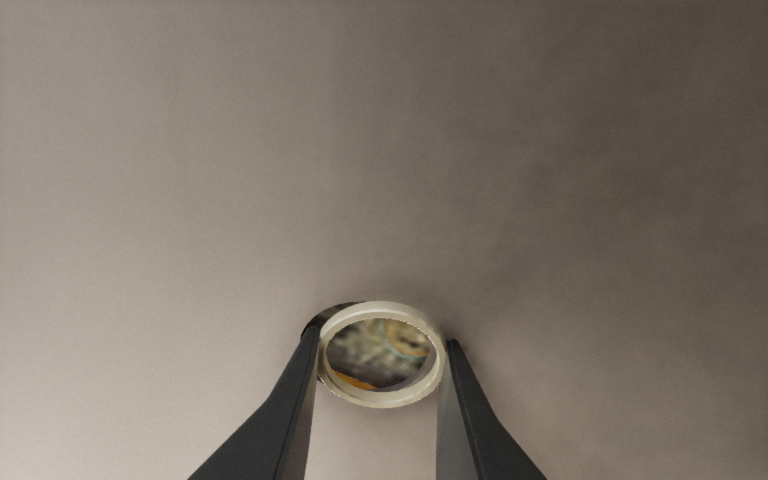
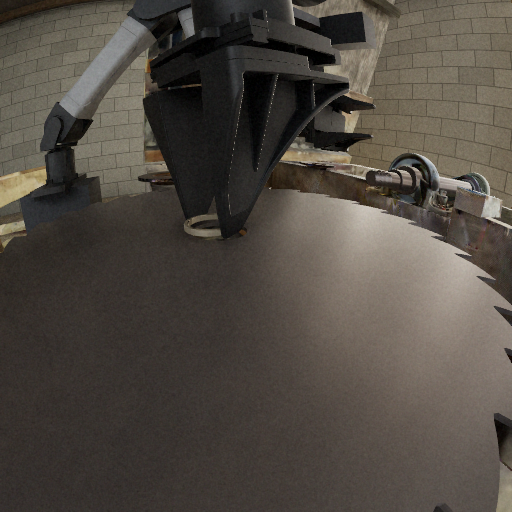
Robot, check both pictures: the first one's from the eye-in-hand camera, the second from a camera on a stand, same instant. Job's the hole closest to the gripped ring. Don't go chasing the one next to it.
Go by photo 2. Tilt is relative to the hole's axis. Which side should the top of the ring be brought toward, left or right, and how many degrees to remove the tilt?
Right, 2°

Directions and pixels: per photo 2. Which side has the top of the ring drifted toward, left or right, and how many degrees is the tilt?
Left, 2°

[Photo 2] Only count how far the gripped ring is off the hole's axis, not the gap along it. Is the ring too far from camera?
Yes

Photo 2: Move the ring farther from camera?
No

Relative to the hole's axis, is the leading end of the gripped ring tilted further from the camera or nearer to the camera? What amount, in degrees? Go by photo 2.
Further, 1°
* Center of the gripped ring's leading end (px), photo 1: (381, 352)
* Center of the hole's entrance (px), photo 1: (364, 351)
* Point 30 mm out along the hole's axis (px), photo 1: (355, 460)
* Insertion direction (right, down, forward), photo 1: [0.03, -0.57, 0.82]
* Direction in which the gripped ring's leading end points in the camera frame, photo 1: [0.02, -0.54, 0.84]
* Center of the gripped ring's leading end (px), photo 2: (211, 226)
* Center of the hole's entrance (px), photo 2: (219, 230)
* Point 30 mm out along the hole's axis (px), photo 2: (218, 175)
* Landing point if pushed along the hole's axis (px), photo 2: (212, 229)
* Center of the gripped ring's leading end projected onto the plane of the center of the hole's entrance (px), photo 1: (381, 346)

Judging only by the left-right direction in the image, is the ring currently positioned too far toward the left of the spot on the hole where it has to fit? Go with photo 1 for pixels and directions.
No

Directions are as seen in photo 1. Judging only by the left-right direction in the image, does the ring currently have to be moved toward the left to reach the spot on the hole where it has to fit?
Yes

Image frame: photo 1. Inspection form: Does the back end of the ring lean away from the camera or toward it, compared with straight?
The back end leans 2° toward the camera.

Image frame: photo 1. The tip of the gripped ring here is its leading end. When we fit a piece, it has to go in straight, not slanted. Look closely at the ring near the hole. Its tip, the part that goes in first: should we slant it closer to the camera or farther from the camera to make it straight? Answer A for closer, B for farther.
A
